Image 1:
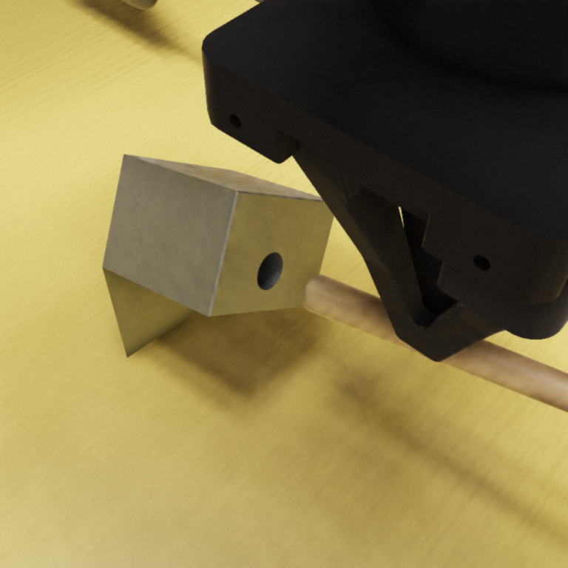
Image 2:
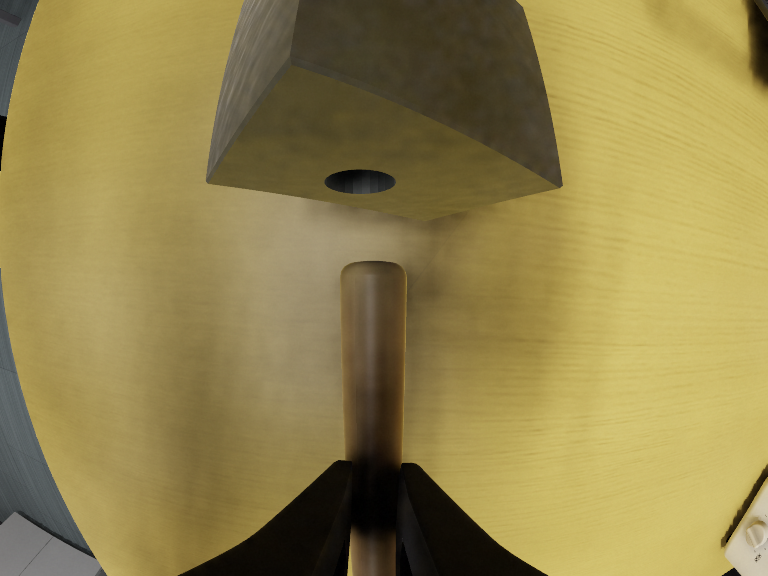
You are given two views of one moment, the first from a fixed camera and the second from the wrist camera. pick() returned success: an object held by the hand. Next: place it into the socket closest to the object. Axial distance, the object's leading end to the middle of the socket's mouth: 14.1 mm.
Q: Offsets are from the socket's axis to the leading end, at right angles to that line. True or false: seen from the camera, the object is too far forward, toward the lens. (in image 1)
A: False

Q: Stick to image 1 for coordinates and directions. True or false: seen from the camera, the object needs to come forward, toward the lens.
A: True

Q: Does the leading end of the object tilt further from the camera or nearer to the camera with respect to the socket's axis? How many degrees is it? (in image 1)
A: further, 1°

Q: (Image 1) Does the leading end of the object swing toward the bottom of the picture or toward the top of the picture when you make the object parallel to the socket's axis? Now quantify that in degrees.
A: 0°
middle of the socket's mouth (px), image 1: (270, 271)
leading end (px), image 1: (311, 290)
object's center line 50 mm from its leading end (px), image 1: (454, 348)
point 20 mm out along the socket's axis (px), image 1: (320, 291)
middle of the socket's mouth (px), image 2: (360, 182)
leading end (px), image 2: (373, 263)
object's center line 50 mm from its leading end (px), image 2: (373, 513)
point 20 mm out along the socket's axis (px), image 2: (359, 294)
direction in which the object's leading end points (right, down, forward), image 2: [0.00, -1.00, 0.06]
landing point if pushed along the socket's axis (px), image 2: (373, 190)
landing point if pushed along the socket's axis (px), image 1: (276, 277)
